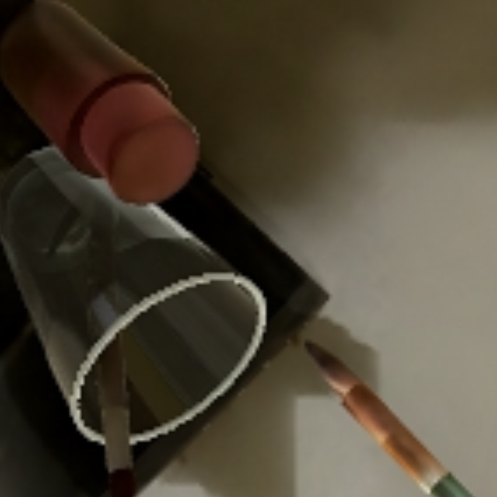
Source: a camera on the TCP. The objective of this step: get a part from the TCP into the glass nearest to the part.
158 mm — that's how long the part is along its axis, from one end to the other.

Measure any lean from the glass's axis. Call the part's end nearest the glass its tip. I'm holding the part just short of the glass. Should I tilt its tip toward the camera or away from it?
Toward the camera.

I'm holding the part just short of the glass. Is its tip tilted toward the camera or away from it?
Away from the camera.

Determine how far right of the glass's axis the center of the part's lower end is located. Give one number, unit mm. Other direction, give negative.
32.0

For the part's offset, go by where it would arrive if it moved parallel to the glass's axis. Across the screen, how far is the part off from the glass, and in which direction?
32.0 mm to the right

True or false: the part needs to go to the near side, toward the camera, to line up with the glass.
False

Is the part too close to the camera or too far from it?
Too close

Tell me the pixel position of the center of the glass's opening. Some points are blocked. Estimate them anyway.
[174, 366]

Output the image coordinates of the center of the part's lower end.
[308, 343]

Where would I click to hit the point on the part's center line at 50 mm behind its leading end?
[439, 478]

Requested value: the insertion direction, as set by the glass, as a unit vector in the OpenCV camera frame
[-0.62, -0.57, 0.54]

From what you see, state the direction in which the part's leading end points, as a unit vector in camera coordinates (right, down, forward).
[-0.58, -0.53, 0.62]

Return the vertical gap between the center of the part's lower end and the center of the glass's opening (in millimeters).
29.4 mm

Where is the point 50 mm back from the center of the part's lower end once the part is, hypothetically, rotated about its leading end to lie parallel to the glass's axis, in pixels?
[444, 479]

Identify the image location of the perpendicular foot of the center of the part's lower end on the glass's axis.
[232, 438]

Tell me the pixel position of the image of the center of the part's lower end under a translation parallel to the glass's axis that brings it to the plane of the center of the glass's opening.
[242, 275]
